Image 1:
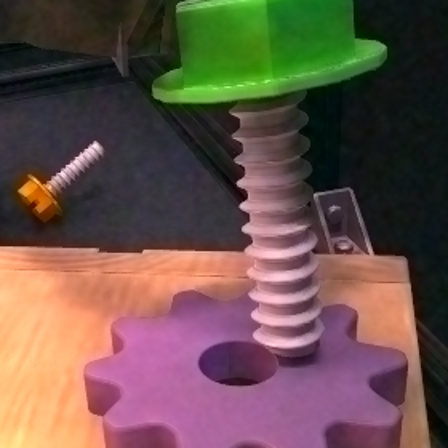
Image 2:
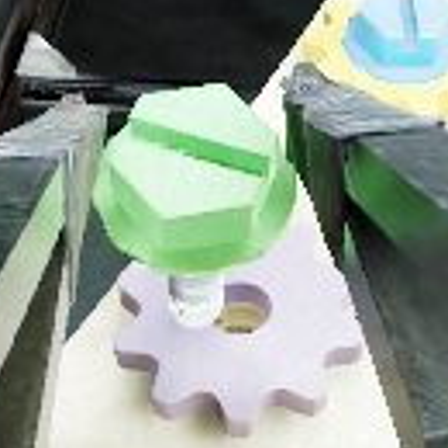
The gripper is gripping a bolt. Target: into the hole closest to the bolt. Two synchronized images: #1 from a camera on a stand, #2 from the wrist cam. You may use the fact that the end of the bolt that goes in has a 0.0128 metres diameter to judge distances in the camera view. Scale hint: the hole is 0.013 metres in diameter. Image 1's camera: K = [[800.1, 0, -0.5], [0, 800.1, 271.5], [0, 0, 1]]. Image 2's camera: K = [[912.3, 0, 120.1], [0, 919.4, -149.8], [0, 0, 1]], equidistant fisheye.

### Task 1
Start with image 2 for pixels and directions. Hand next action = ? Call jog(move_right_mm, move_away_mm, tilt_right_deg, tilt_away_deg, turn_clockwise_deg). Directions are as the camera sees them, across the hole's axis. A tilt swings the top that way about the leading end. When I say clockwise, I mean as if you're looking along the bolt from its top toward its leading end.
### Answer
jog(9.0, 0.1, -1, 8, 0)
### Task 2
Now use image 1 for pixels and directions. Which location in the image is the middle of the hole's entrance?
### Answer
(237,362)
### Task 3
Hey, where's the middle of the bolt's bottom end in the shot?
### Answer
(286,343)
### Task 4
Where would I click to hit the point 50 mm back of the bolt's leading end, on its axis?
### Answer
(260,55)
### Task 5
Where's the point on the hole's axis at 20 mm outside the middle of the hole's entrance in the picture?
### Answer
(235,262)
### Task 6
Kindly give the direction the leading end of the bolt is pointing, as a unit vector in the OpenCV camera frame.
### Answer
[0.20, 0.92, 0.34]
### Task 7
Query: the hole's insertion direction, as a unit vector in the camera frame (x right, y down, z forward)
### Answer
[0.16, 0.87, 0.47]
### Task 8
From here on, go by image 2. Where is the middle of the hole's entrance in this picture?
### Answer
(239,307)
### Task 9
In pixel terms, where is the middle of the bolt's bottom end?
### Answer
(196,305)
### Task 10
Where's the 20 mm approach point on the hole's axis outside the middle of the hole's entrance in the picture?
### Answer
(240,253)
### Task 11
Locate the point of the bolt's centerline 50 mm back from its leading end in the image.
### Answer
(195,182)
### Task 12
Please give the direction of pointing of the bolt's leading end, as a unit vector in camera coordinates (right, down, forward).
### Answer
[0.07, 0.79, 0.61]
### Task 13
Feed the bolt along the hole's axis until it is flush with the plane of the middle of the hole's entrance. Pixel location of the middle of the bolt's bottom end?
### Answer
(196,308)
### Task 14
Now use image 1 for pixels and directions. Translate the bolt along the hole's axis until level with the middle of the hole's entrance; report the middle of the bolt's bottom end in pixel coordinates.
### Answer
(286,350)
